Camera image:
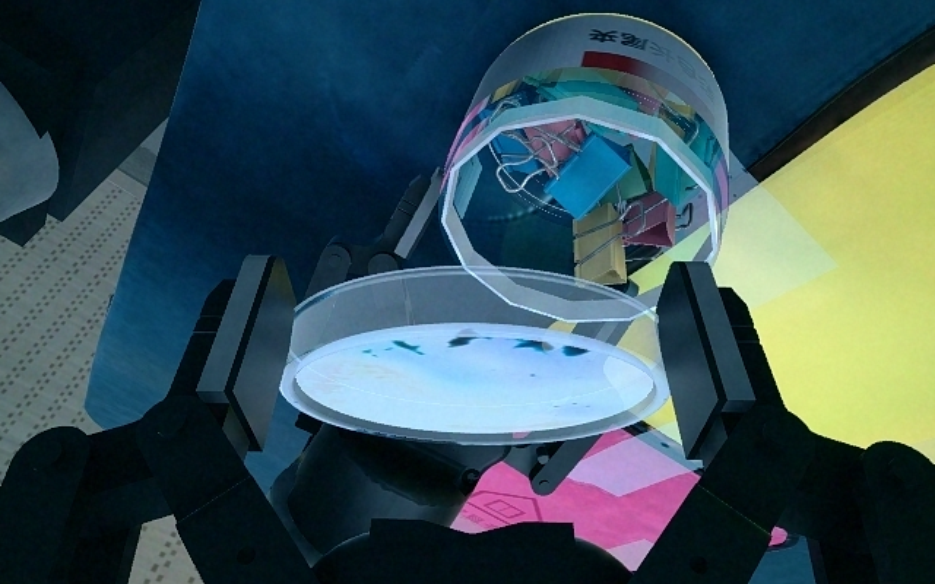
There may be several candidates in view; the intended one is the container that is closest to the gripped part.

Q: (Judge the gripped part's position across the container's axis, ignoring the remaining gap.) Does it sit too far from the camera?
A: No.
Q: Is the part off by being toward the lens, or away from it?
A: Toward the lens, 7 mm.
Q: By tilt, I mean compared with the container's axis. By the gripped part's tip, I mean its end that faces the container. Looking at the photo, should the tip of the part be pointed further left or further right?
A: It should be pointed further right.
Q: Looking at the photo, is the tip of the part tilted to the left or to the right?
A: To the left.
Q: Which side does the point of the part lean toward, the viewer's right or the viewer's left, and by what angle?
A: The viewer's left, 14°
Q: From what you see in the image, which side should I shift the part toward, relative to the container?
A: The right
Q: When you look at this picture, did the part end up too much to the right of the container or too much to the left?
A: left
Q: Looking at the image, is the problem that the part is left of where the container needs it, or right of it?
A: It's left of it.
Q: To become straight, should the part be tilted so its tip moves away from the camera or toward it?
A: It should be tilted so its tip moves away from the camera.
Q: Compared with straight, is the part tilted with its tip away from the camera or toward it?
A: It's tilted with its tip toward the camera.
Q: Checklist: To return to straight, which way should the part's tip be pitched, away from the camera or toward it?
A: The tip should be pitched 14° away from the camera.
